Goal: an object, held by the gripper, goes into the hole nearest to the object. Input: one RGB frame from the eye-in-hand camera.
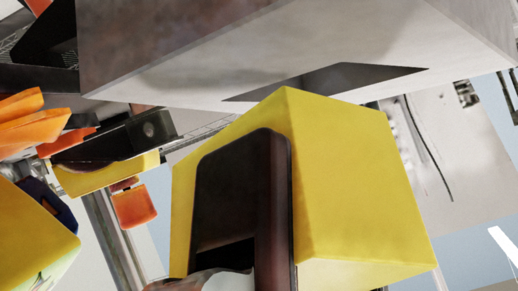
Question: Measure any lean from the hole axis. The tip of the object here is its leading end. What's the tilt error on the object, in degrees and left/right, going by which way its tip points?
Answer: 4.1° left
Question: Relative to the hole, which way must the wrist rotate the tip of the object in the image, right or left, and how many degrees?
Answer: Right, 4.1 degrees
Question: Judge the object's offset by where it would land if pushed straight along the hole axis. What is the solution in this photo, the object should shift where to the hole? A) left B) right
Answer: B
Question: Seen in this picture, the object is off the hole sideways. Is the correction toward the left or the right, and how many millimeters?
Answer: Toward the right, 13.3 mm
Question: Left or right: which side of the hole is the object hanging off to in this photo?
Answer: left
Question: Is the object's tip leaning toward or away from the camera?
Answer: It's leaning away from the camera.
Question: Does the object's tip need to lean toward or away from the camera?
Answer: It needs to lean toward the camera.
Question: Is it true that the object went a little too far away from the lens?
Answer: No
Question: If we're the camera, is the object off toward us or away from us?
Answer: toward us
